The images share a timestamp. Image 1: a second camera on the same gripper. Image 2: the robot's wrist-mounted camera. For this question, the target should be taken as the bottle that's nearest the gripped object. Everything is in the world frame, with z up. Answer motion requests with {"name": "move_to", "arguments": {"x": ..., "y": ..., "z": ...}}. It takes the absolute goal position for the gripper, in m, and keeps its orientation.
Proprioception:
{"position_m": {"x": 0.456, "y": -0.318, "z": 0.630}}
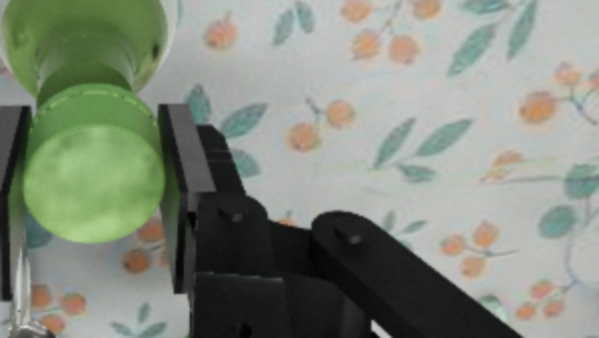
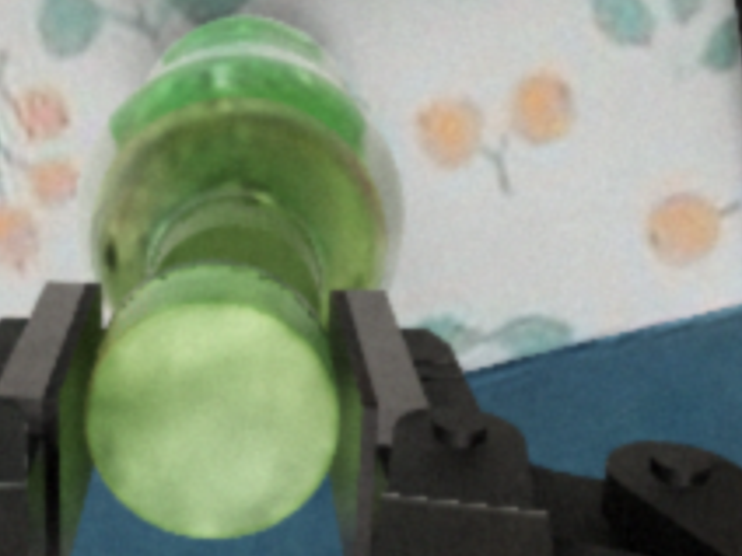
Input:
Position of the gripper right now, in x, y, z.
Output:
{"x": 0.456, "y": -0.318, "z": 0.630}
